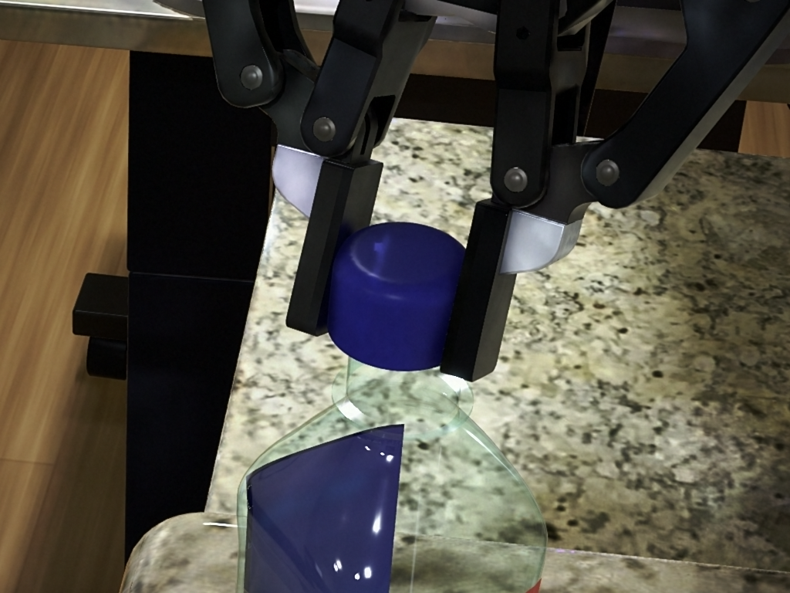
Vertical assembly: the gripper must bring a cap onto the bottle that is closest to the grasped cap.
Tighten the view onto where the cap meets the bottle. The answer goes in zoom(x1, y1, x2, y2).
zoom(270, 220, 500, 450)
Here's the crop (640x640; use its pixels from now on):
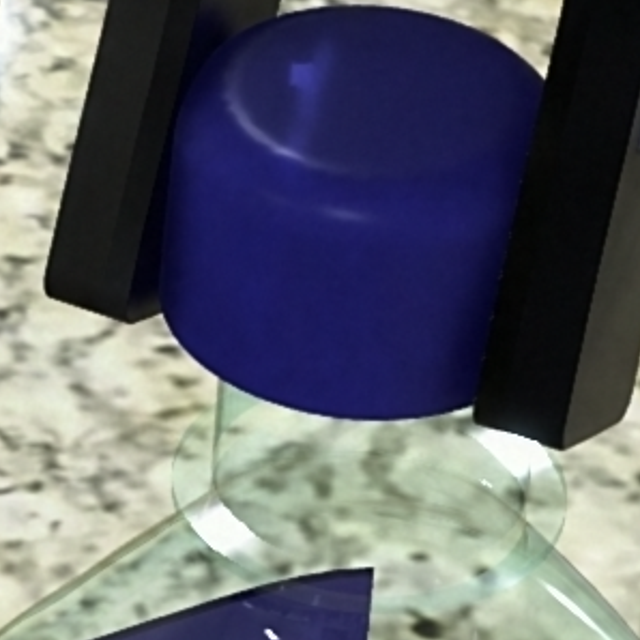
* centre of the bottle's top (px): [382, 341]
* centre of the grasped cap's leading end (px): [357, 304]
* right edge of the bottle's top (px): [545, 355]
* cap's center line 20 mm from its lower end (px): [378, 92]
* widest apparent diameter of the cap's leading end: 400 px
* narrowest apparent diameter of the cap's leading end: 232 px
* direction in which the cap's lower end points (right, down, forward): [-0.08, 0.82, 0.57]
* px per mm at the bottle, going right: 12.7
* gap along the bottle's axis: 0.0043 m
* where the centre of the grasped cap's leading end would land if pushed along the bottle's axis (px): [353, 349]
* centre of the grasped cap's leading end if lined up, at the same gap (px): [386, 296]
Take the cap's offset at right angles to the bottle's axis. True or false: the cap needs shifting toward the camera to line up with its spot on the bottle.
False
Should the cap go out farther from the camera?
Yes
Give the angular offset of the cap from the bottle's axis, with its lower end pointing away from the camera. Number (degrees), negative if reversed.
1
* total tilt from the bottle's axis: 1°
